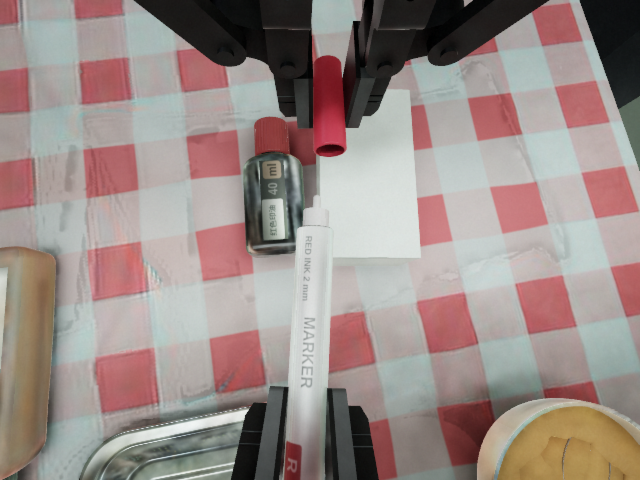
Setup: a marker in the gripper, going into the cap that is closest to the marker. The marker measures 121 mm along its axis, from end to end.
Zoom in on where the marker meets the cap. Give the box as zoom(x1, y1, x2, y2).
zoom(230, 100, 430, 300)
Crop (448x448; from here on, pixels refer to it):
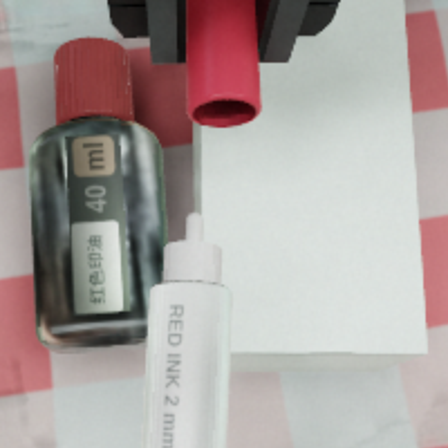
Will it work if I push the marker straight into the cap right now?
Not yet. Tilt the marker's rear end 4° to the right, pivoting on its leading end. Shift the marker 6.0 mm to the right. Then slide it straight in.
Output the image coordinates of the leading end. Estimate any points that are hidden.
(195, 212)
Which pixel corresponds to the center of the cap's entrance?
(224, 113)
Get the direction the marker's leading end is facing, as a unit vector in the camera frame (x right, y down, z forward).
[0.05, -0.98, 0.19]
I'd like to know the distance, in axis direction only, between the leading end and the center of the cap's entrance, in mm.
19.1 mm
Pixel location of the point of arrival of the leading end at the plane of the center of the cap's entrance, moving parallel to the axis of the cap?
(192, 114)
